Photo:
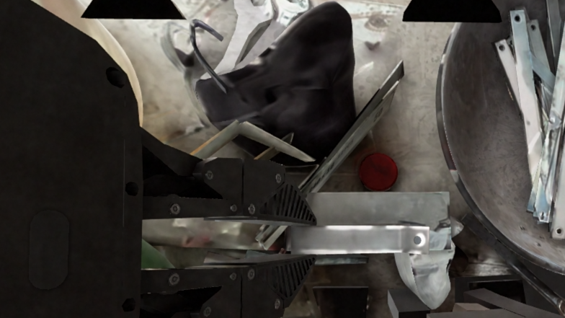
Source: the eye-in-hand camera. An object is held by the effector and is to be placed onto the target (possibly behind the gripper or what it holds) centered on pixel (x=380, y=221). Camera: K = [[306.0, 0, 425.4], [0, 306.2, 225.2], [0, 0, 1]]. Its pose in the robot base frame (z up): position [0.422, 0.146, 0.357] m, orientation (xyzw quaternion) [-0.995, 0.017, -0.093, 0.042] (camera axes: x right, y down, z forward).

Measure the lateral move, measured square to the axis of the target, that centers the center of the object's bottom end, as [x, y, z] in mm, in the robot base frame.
[21.0, 11.0, 0.0]
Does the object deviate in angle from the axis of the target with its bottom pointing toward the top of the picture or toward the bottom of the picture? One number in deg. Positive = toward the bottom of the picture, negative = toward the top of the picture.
-7
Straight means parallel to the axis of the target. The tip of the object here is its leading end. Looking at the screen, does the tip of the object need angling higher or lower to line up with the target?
Lower
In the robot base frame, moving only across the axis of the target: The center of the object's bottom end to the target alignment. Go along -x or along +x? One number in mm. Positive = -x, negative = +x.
-21
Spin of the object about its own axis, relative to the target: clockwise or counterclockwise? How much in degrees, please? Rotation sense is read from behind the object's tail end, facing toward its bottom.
clockwise, 1 deg
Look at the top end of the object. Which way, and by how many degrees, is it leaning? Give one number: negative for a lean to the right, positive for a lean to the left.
-10°
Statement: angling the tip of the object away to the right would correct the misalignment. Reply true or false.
true
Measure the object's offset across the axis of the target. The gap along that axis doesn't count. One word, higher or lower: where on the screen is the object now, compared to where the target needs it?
lower
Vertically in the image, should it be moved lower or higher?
Higher
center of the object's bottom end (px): [355, 234]
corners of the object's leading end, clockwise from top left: [294, 223], [409, 223], [409, 244], [294, 246]
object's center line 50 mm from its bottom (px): [366, 239]
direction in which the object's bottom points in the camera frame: [-0.35, -0.04, 0.94]
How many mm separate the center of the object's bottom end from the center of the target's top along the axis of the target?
Unclear from nearly end-on: about 3 to 32 mm. A look from the side would help.
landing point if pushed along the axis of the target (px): [356, 235]
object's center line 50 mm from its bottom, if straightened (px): [352, 230]
